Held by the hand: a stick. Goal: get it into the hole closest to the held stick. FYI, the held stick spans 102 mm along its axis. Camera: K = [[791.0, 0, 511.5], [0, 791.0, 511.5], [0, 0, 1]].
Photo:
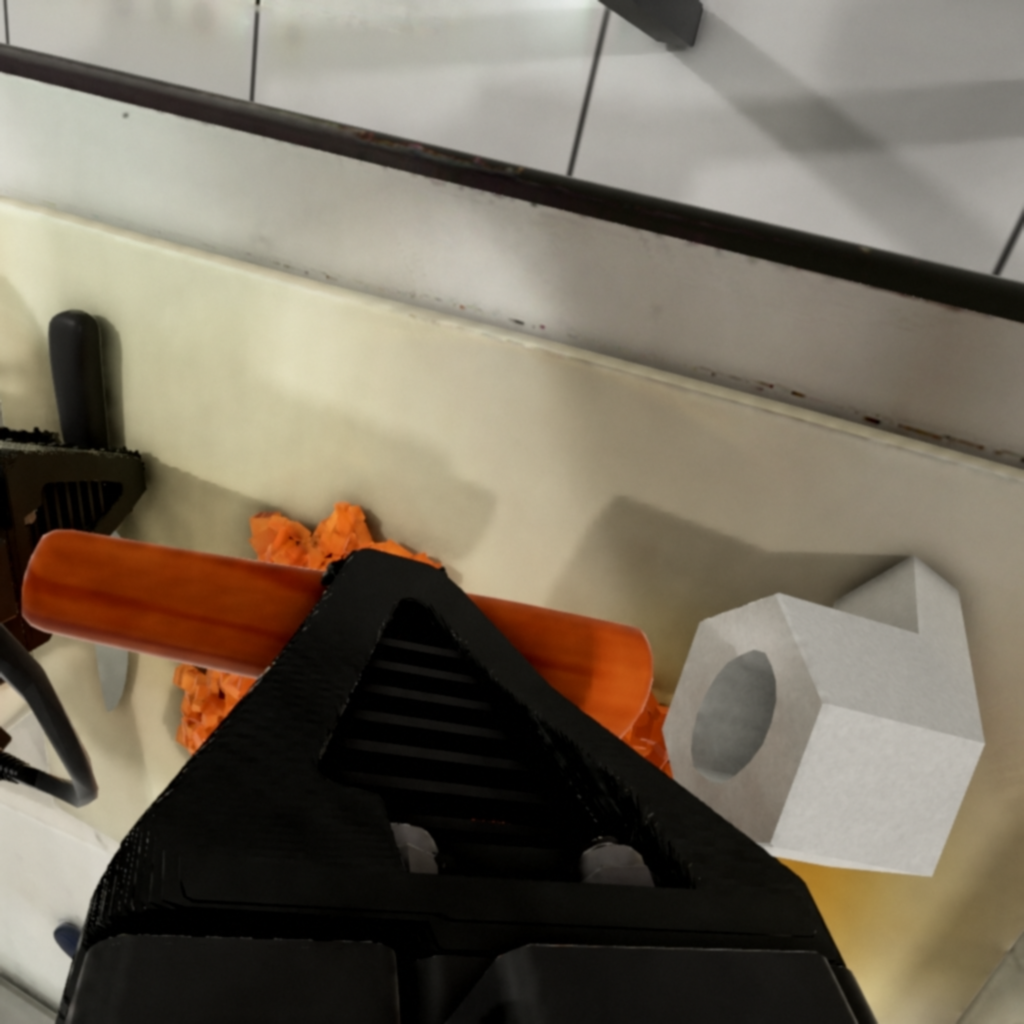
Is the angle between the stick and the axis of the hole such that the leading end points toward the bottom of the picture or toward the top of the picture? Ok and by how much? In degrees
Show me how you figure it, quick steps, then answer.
Leading end at (624, 693)
50 mm back along its center line: (374, 643)
If it were straight, that would be at (370, 632)
The difference has a component of 9.0 px toward the bottom of the picture
At about 5.98 px/mm, that's 9.0 / 5.98 = 1.5 mm
Its rear end leans asin(1.5 / 50) = 2° that way, so its leading end points toward the top of the picture
=> up, 2°
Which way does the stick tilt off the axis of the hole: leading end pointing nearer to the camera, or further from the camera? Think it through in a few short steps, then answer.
If it were straight, the stick would be seen about 63° from end-on
It's seen about 57° from end-on
Its rear end leans 63 - 57 = 6° nearer to the camera, so its leading end points further from the camera
=> further
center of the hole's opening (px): (730, 718)
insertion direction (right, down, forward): [0.92, 0.27, 0.27]
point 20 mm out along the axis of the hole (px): (641, 697)
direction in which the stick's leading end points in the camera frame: [0.89, 0.25, 0.37]
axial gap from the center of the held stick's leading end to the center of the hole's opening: 23.3 mm
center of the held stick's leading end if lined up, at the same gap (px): (626, 693)
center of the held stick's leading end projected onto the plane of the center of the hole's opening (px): (728, 717)
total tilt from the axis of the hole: 6°
